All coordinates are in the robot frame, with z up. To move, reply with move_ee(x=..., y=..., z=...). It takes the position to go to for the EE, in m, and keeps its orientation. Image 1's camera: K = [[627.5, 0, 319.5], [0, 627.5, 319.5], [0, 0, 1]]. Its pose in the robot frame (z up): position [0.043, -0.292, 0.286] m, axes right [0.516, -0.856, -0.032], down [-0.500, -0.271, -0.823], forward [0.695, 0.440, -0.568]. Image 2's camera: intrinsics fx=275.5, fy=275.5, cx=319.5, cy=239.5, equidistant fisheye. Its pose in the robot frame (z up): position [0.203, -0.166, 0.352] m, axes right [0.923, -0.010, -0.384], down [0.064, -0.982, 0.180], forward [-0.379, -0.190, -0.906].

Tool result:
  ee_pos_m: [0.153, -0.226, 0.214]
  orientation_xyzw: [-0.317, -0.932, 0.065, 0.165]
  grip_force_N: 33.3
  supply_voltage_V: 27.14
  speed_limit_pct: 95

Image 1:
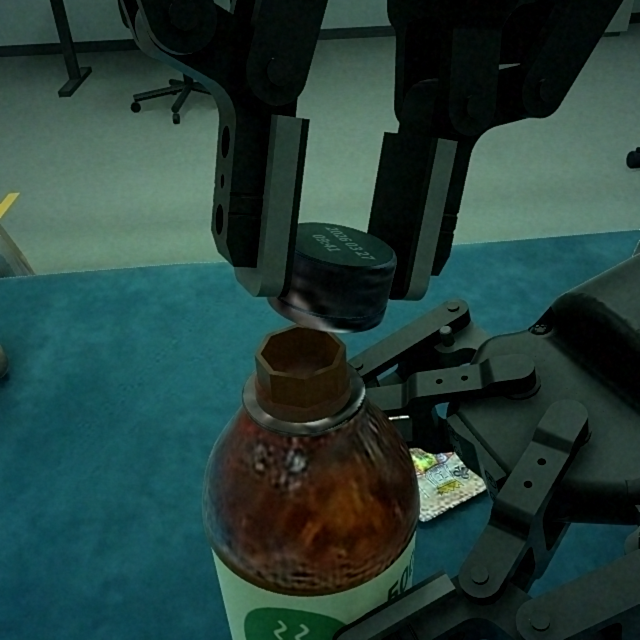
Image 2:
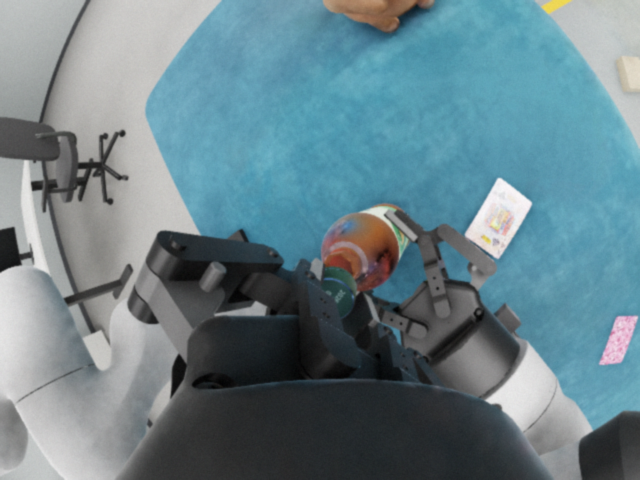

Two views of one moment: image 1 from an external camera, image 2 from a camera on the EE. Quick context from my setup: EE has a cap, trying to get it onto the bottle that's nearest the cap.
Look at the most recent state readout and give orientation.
[-0.317, -0.932, 0.065, 0.165]
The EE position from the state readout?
[0.153, -0.226, 0.214]
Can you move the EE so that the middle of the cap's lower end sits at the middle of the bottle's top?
move_ee(x=0.151, y=-0.219, z=0.199)
